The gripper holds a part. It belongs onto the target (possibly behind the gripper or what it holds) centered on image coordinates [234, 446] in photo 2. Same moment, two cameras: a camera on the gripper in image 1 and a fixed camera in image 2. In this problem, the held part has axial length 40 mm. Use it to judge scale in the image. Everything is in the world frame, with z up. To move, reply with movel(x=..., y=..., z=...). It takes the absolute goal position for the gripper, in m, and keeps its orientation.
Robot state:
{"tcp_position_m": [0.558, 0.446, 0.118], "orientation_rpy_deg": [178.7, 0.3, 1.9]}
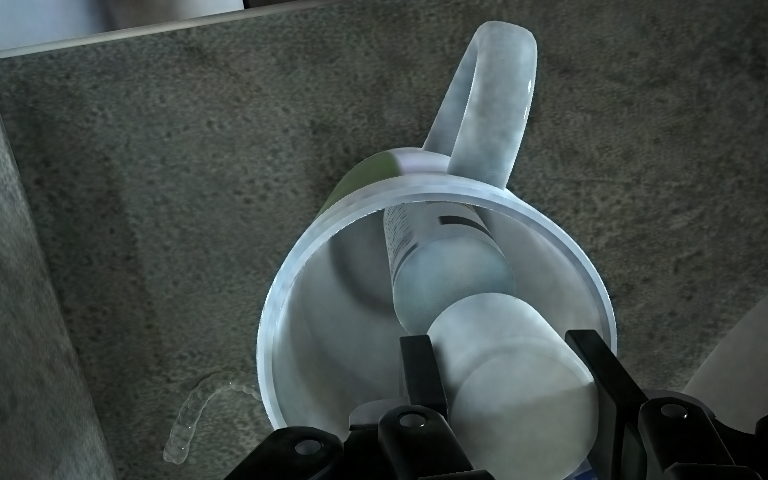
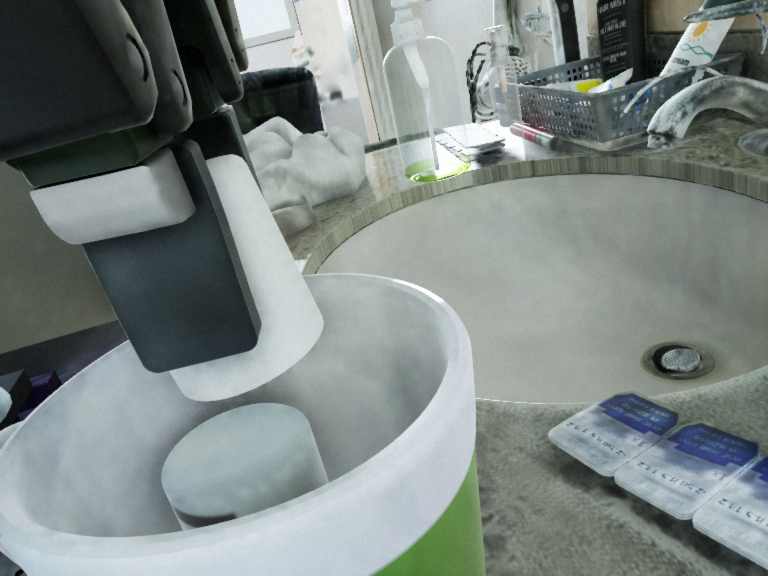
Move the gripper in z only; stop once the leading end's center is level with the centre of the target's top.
movel(x=0.558, y=0.446, z=0.099)
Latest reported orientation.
[178.7, 0.3, 1.9]
